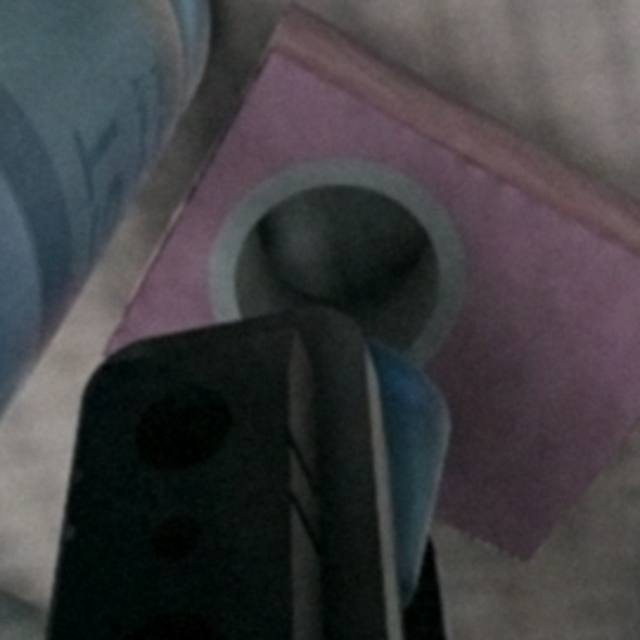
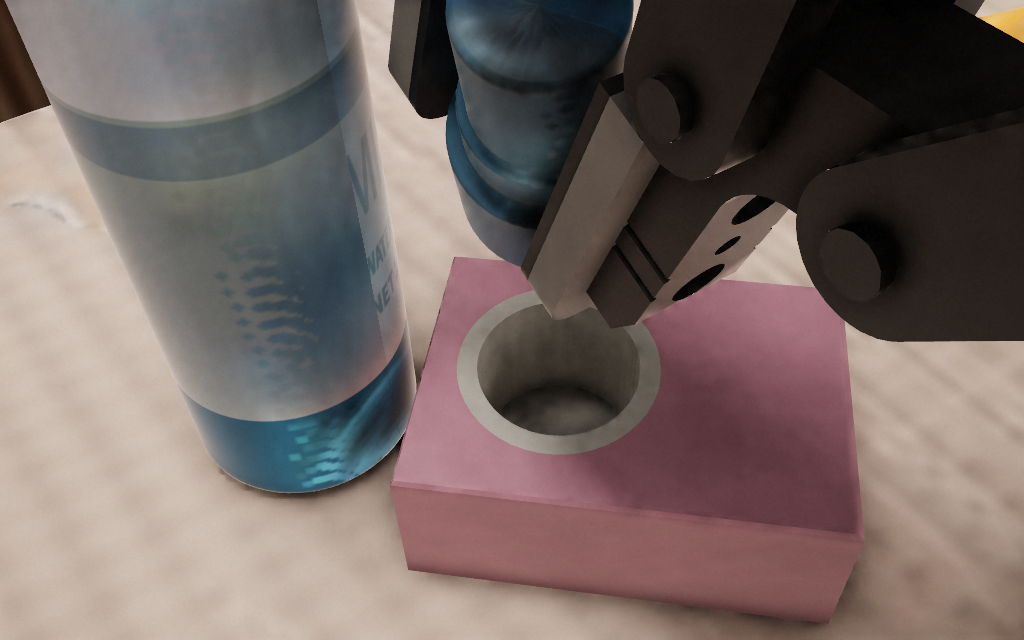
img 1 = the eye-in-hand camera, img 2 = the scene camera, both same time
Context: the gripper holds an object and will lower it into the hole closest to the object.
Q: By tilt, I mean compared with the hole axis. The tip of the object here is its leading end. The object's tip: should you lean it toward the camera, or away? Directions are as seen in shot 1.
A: away
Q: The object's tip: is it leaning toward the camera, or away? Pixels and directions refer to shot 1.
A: toward
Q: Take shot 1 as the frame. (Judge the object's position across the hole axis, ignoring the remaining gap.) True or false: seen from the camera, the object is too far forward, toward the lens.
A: True
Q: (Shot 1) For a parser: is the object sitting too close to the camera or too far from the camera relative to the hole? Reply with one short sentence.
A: It is too close to the camera.
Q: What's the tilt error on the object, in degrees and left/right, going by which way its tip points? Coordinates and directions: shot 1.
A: 8.3° right
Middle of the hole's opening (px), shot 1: (336, 284)
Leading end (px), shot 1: (323, 399)
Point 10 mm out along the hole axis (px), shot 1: (331, 324)
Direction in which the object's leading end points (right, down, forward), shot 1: [0.22, -0.72, 0.66]
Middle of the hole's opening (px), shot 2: (558, 364)
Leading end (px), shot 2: (552, 183)
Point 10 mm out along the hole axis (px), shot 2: (558, 319)
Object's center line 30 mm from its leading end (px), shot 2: (542, 58)
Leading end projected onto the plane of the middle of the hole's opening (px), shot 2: (552, 345)
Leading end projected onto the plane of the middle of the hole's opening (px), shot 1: (341, 254)
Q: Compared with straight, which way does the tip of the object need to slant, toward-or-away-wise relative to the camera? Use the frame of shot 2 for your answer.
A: Toward the camera
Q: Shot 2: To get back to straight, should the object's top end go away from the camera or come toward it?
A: Away
